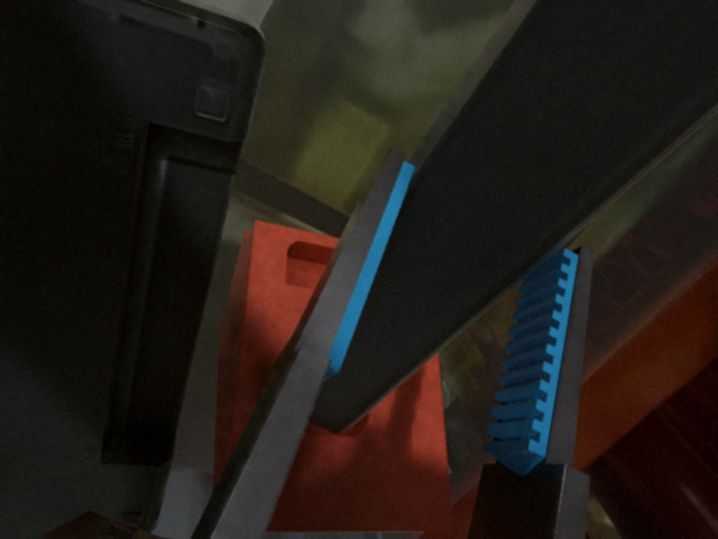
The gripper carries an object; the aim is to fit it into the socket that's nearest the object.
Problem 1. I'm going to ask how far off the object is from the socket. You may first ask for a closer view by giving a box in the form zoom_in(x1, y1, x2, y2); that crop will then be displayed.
zoom_in(140, 139, 540, 539)
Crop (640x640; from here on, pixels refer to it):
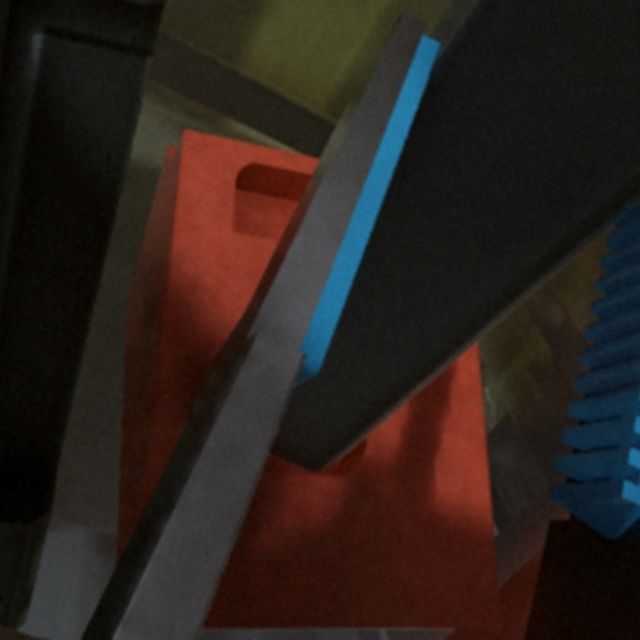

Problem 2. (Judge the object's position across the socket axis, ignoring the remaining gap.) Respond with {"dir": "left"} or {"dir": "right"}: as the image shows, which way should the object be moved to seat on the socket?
{"dir": "right"}

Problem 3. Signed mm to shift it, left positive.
-7 mm

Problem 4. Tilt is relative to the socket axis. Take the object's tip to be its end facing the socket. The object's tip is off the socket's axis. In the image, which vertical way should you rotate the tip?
Up

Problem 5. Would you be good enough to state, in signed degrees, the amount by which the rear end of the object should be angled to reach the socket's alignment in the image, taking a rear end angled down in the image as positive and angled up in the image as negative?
+9.1°

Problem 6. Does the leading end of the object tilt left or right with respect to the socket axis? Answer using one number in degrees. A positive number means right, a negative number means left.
-1.3

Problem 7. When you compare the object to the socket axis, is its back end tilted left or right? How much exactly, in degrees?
1.3 degrees right

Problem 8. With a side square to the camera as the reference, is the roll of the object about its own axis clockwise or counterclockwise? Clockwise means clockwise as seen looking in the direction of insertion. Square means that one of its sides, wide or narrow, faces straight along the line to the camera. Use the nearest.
counterclockwise

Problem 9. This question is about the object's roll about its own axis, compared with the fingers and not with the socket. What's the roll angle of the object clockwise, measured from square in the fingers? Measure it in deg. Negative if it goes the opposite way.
0.2

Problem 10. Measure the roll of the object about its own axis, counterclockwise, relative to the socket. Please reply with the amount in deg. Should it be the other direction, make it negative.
-18.5

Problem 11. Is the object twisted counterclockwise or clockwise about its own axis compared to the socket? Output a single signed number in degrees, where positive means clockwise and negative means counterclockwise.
18.5

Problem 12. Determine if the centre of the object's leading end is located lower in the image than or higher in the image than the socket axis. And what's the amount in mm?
2 mm higher
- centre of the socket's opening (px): x=295, y=425
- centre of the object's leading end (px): x=277, y=410
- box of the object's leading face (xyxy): [192, 349, 351, 472]
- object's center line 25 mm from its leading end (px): x=315, y=367
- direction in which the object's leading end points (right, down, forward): [-0.41, 0.57, 0.71]
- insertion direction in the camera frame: [-0.39, 0.44, 0.81]
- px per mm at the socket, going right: 3.6
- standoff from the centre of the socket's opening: 7 mm
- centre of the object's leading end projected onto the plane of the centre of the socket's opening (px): x=269, y=416
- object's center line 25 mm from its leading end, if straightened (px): x=312, y=384
